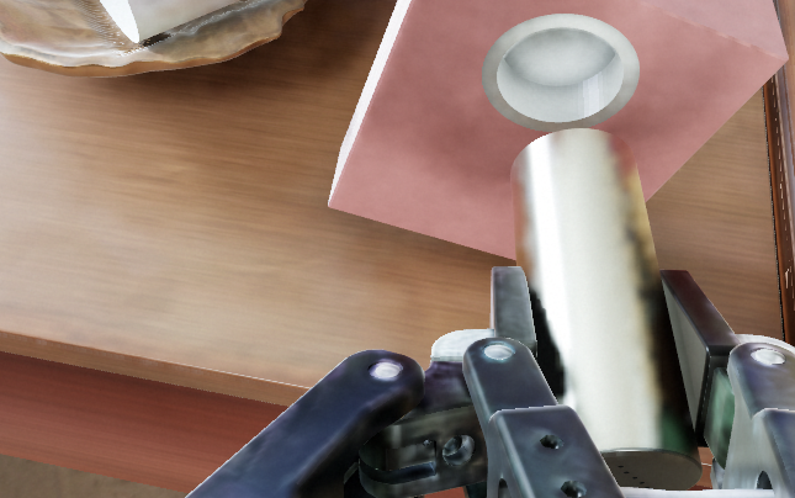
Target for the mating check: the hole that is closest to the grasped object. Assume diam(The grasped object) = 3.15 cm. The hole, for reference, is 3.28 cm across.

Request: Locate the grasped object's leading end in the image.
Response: [572, 173]
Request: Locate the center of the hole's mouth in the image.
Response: [559, 78]
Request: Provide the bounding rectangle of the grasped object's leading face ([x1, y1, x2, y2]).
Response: [510, 128, 635, 212]
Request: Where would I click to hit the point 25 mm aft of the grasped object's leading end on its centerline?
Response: [584, 253]
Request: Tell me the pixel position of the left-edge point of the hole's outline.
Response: [497, 80]
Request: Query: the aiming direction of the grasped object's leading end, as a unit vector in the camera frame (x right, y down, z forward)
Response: [-0.01, -0.79, 0.62]
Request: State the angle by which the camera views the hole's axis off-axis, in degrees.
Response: 42
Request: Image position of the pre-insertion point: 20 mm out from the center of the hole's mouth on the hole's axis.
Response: [559, 133]
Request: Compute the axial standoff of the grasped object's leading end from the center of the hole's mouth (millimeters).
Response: 24.6
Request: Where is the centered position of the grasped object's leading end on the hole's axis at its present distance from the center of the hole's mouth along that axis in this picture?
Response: [560, 147]
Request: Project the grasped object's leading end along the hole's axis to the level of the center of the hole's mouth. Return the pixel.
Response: [571, 104]
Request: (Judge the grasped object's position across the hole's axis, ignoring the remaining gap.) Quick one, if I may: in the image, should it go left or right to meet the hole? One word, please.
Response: left
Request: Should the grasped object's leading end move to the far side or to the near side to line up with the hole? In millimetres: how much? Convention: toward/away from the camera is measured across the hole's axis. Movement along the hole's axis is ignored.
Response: 9.7 mm to the near side
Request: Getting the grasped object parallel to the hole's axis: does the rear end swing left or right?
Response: Left
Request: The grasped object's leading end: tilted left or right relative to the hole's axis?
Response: Left
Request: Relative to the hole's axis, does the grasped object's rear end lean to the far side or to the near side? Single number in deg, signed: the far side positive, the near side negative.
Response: -1
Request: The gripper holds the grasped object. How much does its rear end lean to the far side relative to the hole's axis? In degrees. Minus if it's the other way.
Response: -1
